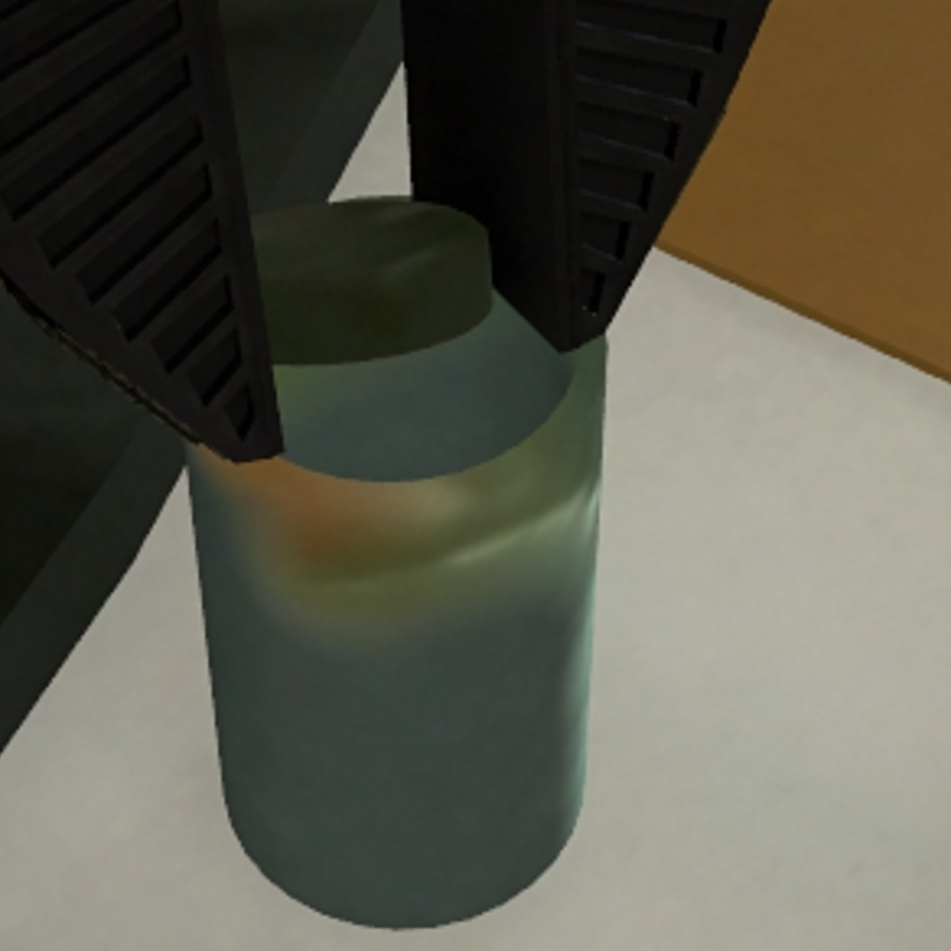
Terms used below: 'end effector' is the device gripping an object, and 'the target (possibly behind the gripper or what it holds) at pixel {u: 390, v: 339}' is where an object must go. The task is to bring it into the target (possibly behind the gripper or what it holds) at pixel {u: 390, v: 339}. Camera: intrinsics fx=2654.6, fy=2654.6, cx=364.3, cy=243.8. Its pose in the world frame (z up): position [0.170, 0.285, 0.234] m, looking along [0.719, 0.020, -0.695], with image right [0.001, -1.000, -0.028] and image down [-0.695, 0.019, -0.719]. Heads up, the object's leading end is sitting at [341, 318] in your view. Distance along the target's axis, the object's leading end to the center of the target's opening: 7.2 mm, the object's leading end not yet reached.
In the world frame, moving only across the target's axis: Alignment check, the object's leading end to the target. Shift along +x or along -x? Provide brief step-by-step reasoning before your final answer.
Move right ≈ 4.2 mm, along [0.03, -1.00, 0.00]
Move farther from the camera ≈ 4.1 mm, along [1.00, 0.03, 0.00]
x: 4.2 × 0.03 + 4.1 × 1.0 = 4.2 mm
Answer: +x

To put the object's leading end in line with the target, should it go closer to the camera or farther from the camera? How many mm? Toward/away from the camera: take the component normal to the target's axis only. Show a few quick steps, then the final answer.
Leading end at [341, 318], target at [390, 339]
Gap along the axis ≈ 7.2 mm
Pushed straight in, it lands at [343, 376]
Its miss has a component of 34.4 px closer to the camera
Scale that way ≈ 8.33 px/mm
Offset = 34.4 / 8.33 = 4.1 mm
Answer: Farther, 4.1 mm

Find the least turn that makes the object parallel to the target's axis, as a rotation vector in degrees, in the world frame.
[4, -28, 0]

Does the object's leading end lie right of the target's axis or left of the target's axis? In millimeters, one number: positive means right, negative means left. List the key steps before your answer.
Leading end at [341, 318], target at [390, 339]
Gap along the axis ≈ 7.2 mm
Pushed straight in, it lands at [343, 376]
Its miss has a component of 48.5 px left
Scale that way ≈ 11.48 px/mm
Offset = 48.5 / 11.48 = 4.2 mm
Answer: -4.2

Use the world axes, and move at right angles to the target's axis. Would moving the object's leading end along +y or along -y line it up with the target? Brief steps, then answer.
Move right ≈ 4.2 mm, along [0.03, -1.00, 0.00]
Move farther from the camera ≈ 4.1 mm, along [1.00, 0.03, 0.00]
y: 4.2 × -1.0 + 4.1 × 0.03 = -4.1 mm
Answer: -y

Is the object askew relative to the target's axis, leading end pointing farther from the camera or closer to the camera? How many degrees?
Closer, 29 degrees

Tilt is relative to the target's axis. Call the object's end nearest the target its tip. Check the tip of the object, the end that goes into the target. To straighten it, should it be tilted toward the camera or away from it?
Away from it

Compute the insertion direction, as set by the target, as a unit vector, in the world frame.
[0.00, 0.00, -1.00]
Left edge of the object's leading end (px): [188, 331]
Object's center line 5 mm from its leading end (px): [335, 261]
